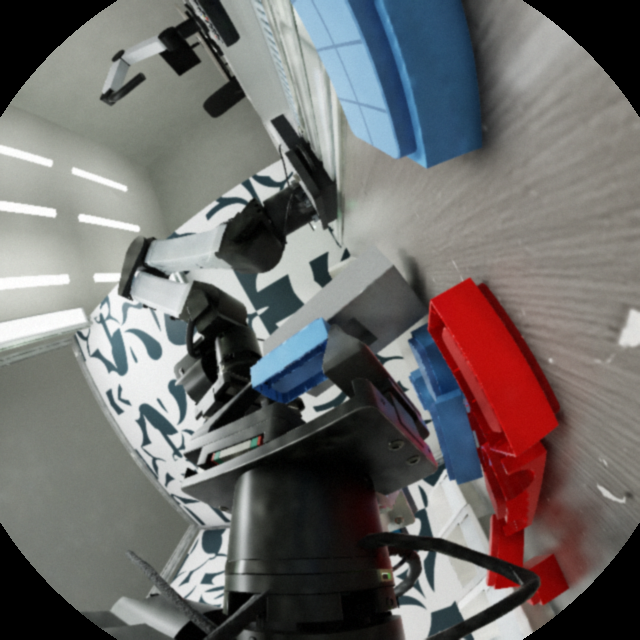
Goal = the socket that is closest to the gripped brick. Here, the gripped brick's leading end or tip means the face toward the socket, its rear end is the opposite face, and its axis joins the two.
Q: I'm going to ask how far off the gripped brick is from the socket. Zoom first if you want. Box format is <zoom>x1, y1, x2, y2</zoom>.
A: <zoom>180, 230, 460, 510</zoom>
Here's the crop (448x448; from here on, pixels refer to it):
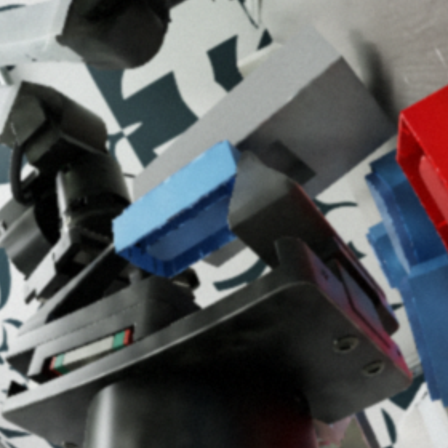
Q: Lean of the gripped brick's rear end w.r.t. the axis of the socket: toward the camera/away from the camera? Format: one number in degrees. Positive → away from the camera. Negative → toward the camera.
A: 1
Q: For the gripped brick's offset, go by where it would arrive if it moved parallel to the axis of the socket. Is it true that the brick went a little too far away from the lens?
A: No
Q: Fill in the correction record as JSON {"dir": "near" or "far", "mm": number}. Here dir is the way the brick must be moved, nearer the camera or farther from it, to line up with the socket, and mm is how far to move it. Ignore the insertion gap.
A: {"dir": "far", "mm": 15.4}
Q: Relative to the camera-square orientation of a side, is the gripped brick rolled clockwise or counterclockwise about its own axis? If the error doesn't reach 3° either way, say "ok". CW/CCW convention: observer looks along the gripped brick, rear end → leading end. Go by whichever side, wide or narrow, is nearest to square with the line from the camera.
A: counterclockwise
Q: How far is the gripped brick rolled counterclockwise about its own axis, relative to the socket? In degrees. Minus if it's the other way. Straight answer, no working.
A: -6
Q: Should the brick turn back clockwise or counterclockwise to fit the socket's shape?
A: counterclockwise
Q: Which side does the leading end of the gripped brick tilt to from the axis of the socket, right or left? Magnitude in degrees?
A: left, 1°
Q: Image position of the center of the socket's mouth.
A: (244, 199)
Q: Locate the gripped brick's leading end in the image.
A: (187, 192)
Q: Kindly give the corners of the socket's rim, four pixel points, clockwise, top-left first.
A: (171, 223), (276, 138), (317, 174), (218, 248)
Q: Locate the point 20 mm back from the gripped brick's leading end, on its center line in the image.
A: (194, 225)
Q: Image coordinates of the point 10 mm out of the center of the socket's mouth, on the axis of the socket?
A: (249, 214)
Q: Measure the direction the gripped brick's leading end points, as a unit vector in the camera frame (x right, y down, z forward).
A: [-0.21, -0.61, 0.76]
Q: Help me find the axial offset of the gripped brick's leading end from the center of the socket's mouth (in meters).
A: 0.0007 m
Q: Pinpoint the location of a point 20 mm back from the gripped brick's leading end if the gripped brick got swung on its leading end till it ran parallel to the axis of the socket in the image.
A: (194, 225)
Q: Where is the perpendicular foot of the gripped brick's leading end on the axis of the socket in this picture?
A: (244, 200)
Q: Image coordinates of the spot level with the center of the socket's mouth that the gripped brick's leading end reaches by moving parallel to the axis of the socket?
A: (187, 190)
